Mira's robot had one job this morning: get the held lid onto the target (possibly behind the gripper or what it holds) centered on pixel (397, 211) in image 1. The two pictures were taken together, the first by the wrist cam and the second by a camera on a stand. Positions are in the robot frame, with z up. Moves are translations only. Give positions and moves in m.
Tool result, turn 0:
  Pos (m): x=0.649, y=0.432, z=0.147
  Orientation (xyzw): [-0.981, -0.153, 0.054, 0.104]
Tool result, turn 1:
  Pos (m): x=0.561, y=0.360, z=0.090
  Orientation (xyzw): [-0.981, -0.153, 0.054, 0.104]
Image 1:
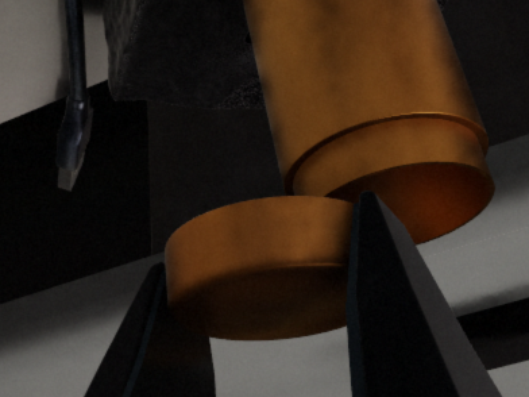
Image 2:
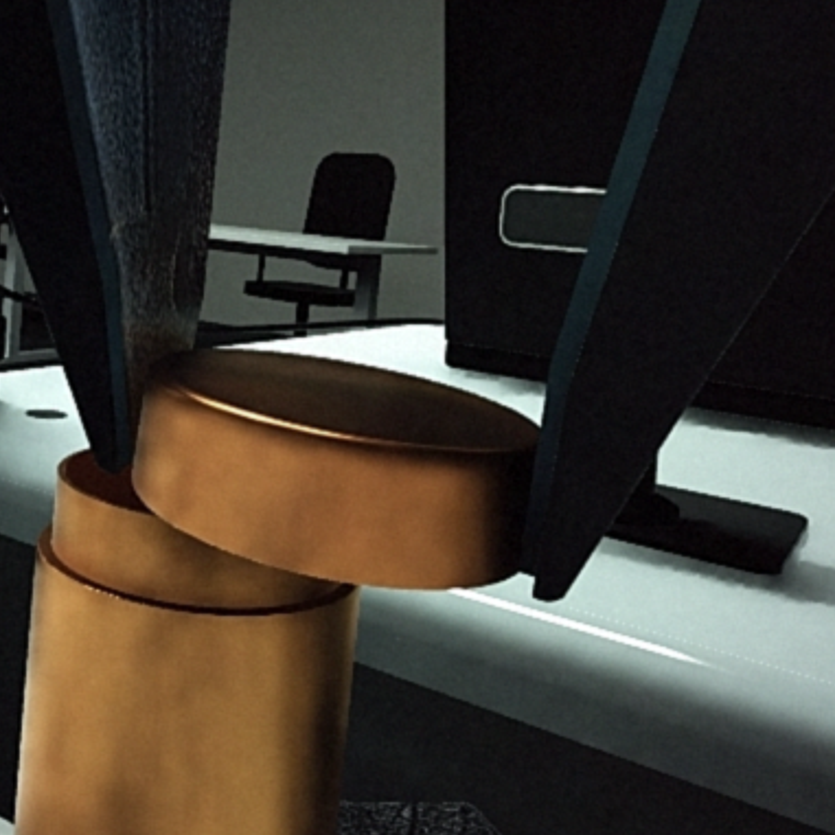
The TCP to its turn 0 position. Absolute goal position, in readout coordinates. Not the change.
x=0.649, y=0.432, z=0.147

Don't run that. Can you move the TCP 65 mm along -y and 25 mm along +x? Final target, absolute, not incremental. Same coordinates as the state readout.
x=0.586, y=0.295, z=0.090
